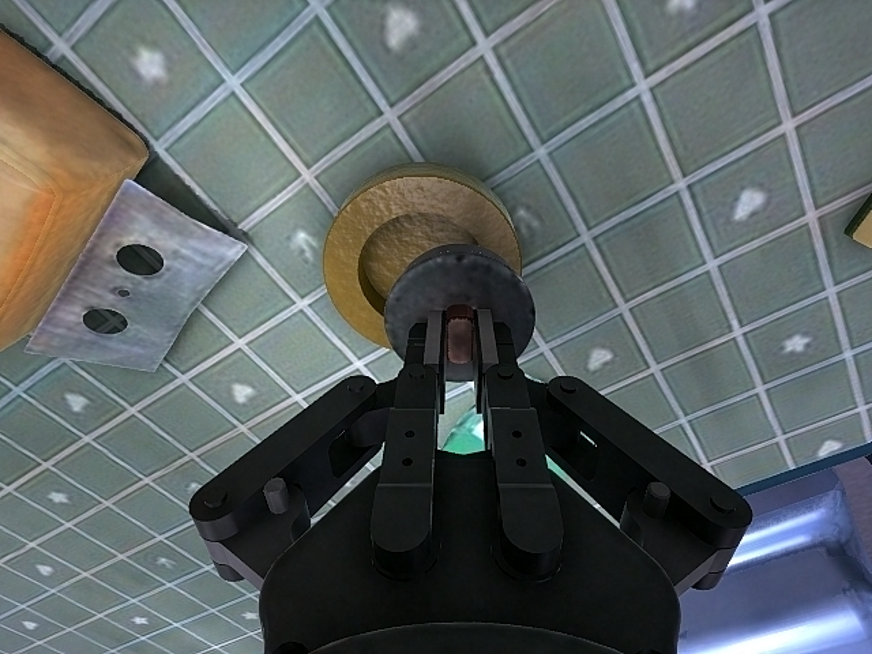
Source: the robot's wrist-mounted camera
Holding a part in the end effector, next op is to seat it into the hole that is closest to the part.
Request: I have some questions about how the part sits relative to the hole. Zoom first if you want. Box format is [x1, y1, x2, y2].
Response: [220, 160, 530, 470]
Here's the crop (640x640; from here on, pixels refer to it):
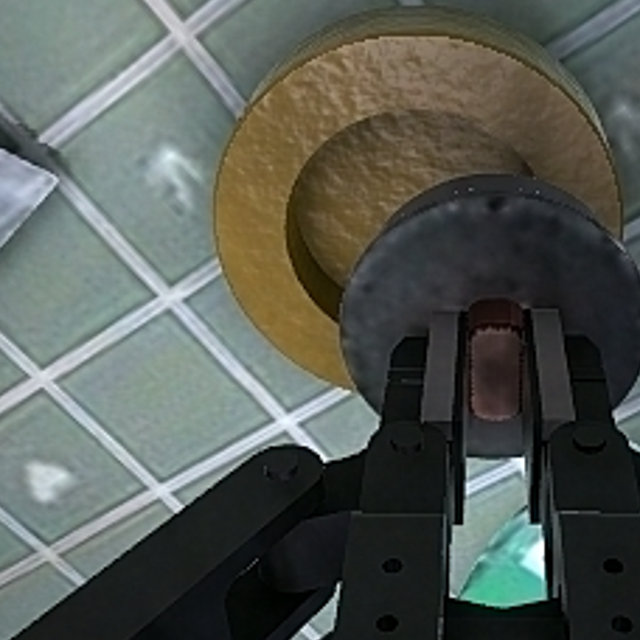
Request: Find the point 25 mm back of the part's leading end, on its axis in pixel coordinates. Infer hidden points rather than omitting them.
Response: (495,361)
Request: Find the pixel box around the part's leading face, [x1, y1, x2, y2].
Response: [361, 171, 624, 402]
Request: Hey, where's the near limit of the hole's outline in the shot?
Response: (417,109)
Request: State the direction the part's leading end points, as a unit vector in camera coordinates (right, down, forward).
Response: [0.02, -0.54, 0.84]
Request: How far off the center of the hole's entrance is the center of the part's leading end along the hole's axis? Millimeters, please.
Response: 27.3 mm
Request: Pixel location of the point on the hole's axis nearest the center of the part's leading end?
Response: (412,296)
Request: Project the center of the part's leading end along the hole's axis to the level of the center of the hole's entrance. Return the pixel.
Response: (489,237)
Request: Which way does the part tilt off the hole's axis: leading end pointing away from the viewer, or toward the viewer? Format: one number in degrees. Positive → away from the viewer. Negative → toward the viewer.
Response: 0
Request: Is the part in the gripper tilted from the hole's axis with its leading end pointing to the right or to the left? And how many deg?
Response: 0°
